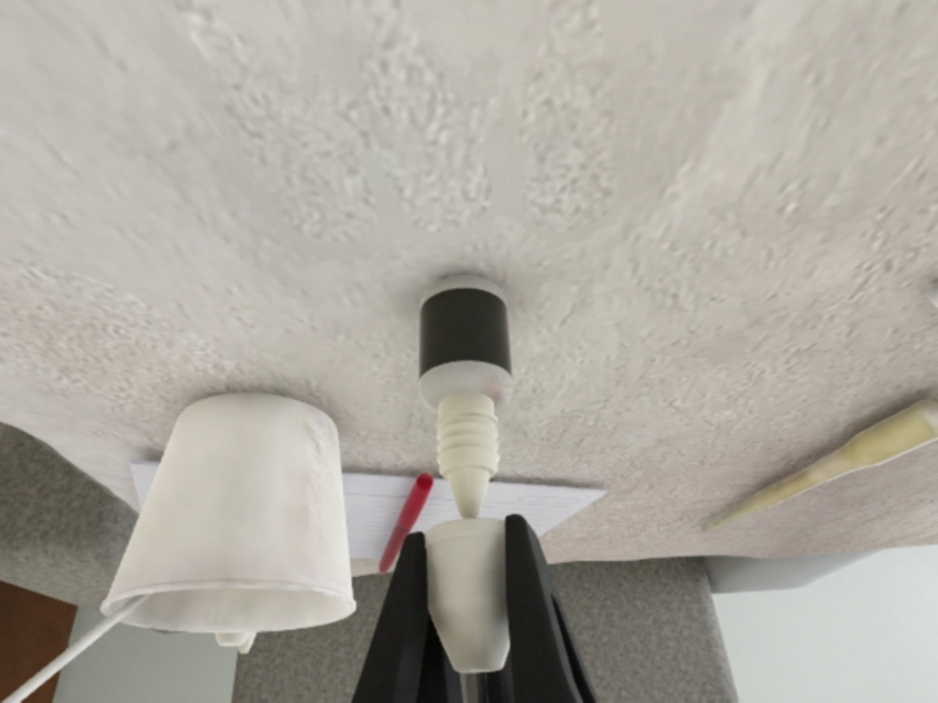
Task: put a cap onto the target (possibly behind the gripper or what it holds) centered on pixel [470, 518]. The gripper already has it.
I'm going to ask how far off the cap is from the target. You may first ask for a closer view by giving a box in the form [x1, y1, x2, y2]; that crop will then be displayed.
[360, 460, 600, 700]
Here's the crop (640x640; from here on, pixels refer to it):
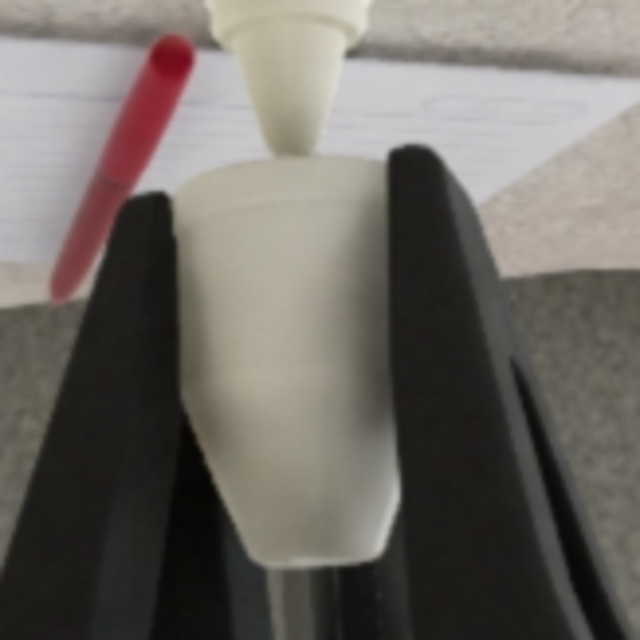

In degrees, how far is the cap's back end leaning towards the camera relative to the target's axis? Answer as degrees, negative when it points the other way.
-0.7

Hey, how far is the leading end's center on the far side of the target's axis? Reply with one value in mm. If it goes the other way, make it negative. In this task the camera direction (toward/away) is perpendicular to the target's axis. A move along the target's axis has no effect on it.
2

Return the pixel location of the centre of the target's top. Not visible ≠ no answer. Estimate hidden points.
(293, 156)

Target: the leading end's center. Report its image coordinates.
(297, 191)

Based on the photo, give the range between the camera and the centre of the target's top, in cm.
13.1 cm

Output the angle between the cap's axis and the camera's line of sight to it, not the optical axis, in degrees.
74.6

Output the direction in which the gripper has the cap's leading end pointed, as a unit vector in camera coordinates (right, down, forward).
[-0.05, -0.85, 0.53]

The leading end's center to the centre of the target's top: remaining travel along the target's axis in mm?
2 mm

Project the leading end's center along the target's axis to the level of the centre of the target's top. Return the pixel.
(295, 163)

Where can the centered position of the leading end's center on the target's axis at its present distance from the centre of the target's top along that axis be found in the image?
(295, 185)

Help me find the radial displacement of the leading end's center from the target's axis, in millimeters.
2
